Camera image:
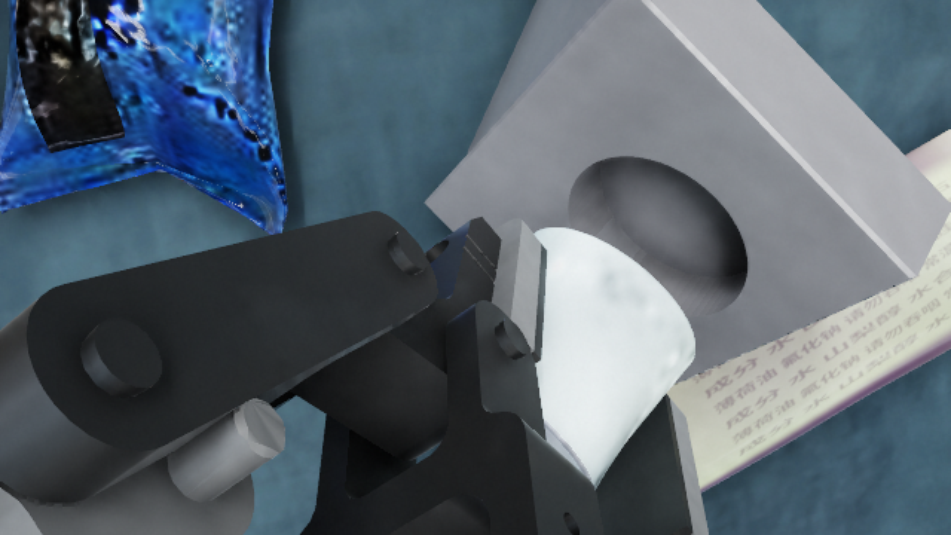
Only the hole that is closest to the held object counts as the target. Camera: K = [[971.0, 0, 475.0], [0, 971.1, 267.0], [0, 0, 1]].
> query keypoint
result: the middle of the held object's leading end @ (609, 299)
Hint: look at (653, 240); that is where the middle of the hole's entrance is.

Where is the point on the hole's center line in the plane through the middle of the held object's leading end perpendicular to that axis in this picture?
(607, 298)

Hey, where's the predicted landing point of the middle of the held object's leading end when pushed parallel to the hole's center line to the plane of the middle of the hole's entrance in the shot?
(655, 240)

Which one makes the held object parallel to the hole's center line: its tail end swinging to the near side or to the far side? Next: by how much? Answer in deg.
near side, 13 degrees

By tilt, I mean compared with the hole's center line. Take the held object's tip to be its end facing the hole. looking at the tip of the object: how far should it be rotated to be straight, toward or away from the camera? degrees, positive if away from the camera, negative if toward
+13°

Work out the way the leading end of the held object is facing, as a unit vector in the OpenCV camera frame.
[0.62, -0.69, 0.37]

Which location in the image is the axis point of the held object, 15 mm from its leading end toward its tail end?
(558, 363)

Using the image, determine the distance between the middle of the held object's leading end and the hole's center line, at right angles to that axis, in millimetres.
0.5 mm
